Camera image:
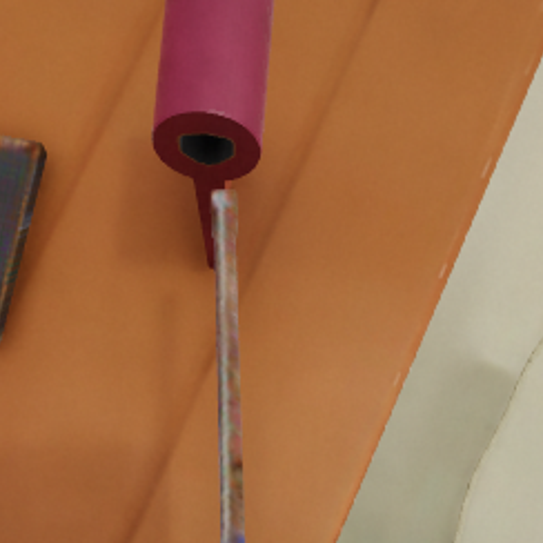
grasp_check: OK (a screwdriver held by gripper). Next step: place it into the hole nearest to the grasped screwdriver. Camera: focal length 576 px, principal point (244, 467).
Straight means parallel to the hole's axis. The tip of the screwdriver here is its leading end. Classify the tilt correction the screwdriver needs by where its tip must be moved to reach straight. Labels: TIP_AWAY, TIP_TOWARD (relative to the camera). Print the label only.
TIP_TOWARD

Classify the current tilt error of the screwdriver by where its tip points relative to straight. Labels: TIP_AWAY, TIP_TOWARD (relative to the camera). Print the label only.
TIP_AWAY

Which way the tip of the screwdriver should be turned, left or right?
It should be turned to the right.

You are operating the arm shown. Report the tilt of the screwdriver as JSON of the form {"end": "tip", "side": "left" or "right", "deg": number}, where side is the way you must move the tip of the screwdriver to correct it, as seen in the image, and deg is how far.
{"end": "tip", "side": "right", "deg": 5}

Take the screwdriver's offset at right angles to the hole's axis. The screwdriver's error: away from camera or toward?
Away from the camera.

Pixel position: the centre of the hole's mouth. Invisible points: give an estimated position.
(206, 149)

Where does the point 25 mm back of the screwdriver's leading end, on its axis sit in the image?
(226, 305)

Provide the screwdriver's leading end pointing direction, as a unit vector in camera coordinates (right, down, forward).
[-0.03, -0.97, 0.24]

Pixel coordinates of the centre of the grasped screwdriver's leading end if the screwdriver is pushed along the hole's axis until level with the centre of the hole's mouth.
(226, 160)

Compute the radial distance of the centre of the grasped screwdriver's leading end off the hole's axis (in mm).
5
